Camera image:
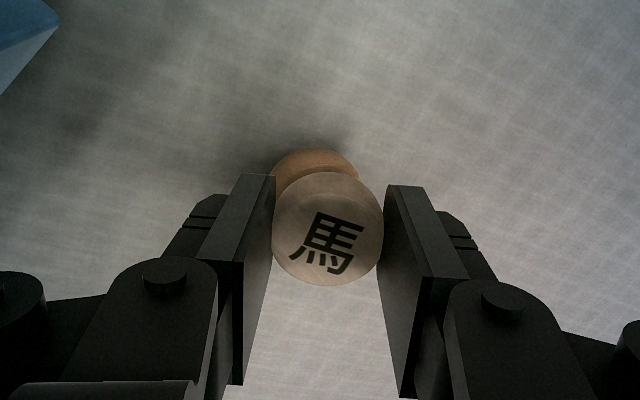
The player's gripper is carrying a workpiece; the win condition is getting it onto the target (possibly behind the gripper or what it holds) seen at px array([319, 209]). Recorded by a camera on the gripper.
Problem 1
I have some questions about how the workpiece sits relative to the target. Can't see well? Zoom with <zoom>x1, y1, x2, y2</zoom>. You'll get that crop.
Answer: <zoom>210, 60, 420, 270</zoom>
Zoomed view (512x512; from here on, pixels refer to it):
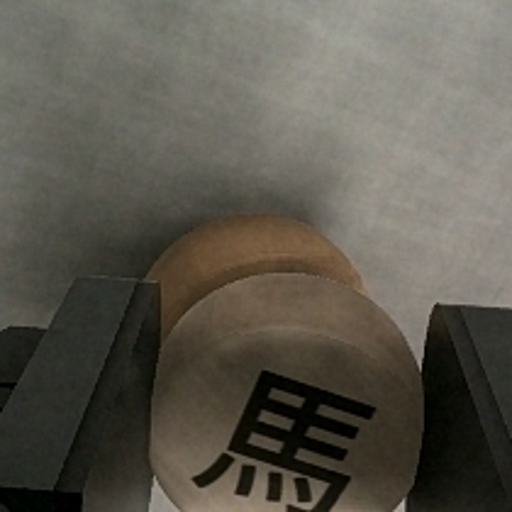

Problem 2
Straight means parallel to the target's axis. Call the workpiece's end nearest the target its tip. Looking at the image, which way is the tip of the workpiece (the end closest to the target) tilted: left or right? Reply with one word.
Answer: right

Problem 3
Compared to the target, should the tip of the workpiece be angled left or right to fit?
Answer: Left.

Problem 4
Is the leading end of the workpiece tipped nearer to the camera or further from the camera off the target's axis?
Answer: Further

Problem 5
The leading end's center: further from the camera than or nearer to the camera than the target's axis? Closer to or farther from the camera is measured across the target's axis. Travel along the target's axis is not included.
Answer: Nearer

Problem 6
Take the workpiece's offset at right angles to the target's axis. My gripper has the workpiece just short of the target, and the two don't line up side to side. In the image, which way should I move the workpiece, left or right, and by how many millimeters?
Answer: Left, 1.2 mm

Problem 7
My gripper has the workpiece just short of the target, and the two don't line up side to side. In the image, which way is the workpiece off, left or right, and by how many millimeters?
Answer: Right, 1.2 mm
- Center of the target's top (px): (266, 364)
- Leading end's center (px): (286, 383)
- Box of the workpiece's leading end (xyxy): [157, 267, 417, 486]
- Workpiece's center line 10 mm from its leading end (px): (284, 446)
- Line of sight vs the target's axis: 36°
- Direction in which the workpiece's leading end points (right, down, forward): [0.03, -0.51, 0.86]
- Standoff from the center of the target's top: 7.4 mm
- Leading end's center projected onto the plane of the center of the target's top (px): (269, 341)
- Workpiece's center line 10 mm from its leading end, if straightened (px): (314, 448)
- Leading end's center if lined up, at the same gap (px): (283, 407)
